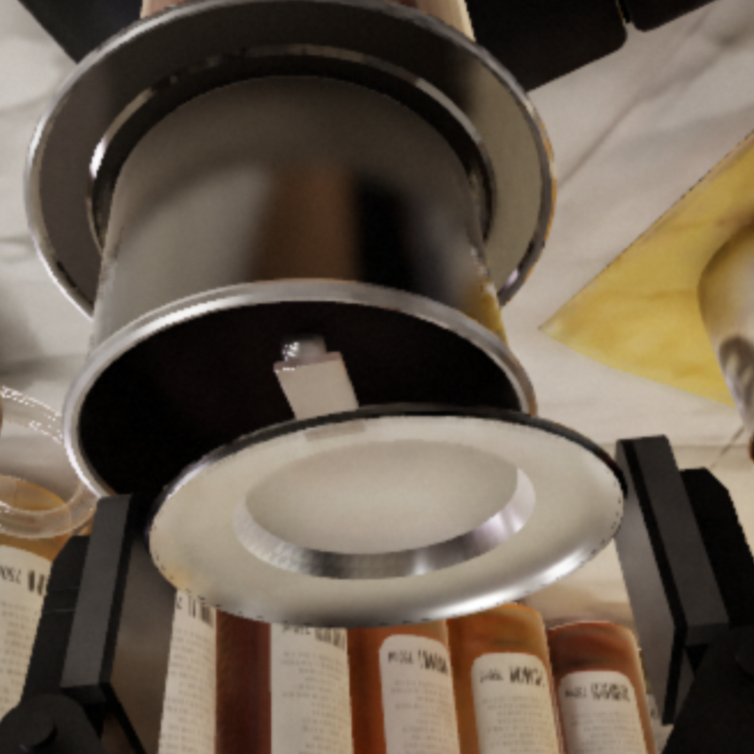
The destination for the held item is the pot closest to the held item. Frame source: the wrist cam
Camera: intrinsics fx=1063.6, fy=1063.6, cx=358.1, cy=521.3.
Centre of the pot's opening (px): (303, 450)
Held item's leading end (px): (380, 485)
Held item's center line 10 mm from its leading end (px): (386, 543)
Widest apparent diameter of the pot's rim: 443 px
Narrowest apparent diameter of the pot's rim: 249 px
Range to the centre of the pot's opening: 17.1 cm
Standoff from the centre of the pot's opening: 0.008 m
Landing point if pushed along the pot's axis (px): (377, 442)

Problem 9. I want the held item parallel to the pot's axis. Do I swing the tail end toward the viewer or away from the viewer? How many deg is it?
Toward, 3°

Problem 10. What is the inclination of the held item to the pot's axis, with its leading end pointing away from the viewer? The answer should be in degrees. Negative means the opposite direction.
-3
